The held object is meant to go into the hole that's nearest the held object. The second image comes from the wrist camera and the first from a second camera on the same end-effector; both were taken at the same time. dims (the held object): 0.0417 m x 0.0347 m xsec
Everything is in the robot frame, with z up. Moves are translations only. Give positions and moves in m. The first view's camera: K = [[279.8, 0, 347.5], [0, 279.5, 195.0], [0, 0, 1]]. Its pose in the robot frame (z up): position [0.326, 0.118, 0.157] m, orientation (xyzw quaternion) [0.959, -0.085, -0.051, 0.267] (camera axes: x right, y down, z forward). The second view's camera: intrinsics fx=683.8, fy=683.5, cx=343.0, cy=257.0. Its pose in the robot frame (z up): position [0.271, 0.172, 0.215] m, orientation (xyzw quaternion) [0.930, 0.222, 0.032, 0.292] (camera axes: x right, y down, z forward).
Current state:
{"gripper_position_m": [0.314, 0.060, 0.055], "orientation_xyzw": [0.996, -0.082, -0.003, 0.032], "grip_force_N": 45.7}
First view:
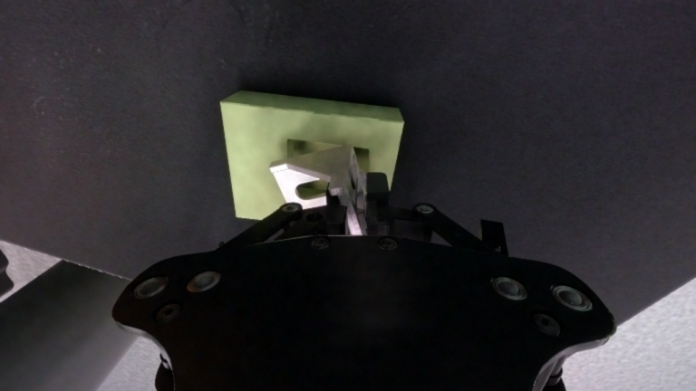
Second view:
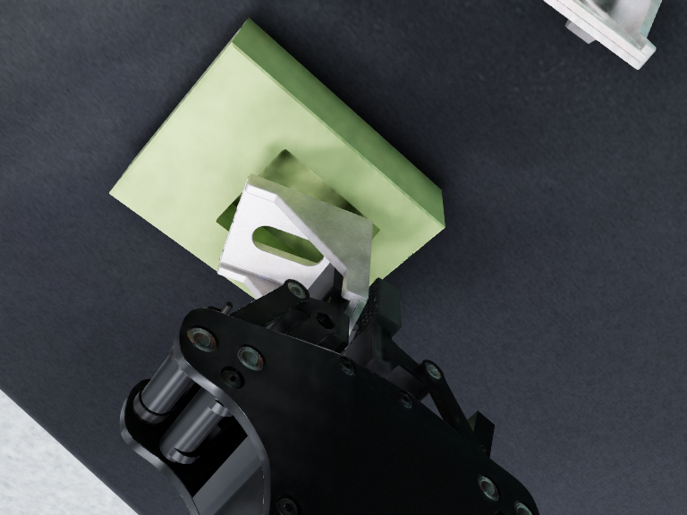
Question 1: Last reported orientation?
[0.996, -0.082, -0.003, 0.032]
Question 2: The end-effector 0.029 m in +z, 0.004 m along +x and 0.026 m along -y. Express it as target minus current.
[0.004, -0.026, 0.029]
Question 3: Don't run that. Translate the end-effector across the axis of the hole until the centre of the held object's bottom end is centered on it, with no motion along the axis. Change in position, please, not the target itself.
[0.001, -0.002, 0.000]
